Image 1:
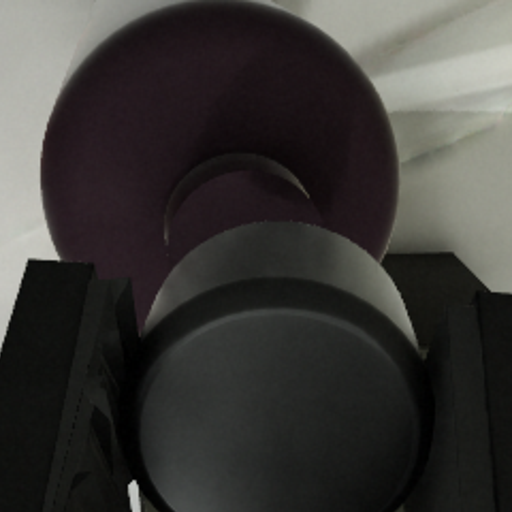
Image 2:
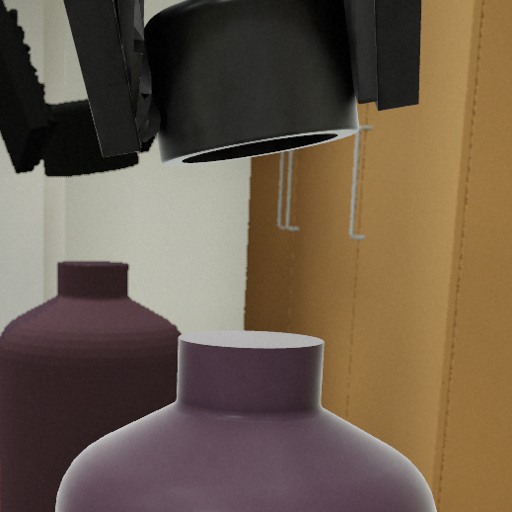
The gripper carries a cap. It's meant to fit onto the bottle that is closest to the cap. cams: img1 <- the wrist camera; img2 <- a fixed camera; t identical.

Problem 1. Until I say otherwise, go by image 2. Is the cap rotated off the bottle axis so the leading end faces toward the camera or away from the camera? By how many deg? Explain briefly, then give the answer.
If it were straight, the cap would be seen about 92° from end-on
It's seen about 94° from end-on
Its back end leans 94 - 92 = 2° away from the camera, so its leading end points toward the camera
So: Toward, 2°
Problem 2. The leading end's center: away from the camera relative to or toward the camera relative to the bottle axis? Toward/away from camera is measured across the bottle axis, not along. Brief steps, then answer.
Image 2: leading end at [259, 148], bottle at [250, 338]
Image 1: leading end at [279, 348], bottle at [248, 250]
Let g be the gap along the axis, d the offset away from image 2's camera, and s the offset to the right in image 2
s ≈ 0.0 mm
In image 2 it looks 32.2 mm out along the axis: 0.99 g + 0.12 d = 32.2
In image 1 it looks 13.2 mm out along the axis: 0.36 g - 0.85 d + 0.37 s = 13.2
Solving: g = 32.7 mm, d = -1.7 mm
So: Toward
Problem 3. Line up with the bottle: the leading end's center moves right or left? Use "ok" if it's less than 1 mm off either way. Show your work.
Leading end at [259, 148], bottle at [250, 338]
Gap along the axis ≈ 32.7 mm
Pushed straight on, it lands at [251, 339]
Its miss has a component of 0.2 px right
Scale that way ≈ 5.62 px/mm
Offset = 0.2 / 5.62 = 0.0 mm
So: ok
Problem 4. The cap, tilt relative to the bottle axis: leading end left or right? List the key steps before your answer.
Leading end at [259, 148]
20 mm back along its center line: [243, 26]
If it were straight, that would be at [264, 24]
The difference has a component of 21.1 px left
At about 6.0 px/mm, that's 21.1 / 6.0 = 3.5 mm
Its back end leans asin(3.5 / 20) = 10° that way, so its leading end points right
So: Right
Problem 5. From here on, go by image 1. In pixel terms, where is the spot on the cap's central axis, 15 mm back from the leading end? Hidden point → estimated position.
[278, 402]
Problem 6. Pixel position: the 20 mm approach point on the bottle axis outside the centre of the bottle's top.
[266, 298]
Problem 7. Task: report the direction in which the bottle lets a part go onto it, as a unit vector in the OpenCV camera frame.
[-0.20, -0.49, 0.85]
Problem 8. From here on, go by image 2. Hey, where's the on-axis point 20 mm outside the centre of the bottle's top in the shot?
[255, 224]
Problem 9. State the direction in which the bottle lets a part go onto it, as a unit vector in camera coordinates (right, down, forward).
[-0.02, 0.97, 0.24]
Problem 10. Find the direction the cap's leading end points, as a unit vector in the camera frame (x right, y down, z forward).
[0.15, 0.97, 0.18]
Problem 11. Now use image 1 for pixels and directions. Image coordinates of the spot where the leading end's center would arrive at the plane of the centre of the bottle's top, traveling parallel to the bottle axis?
[247, 259]
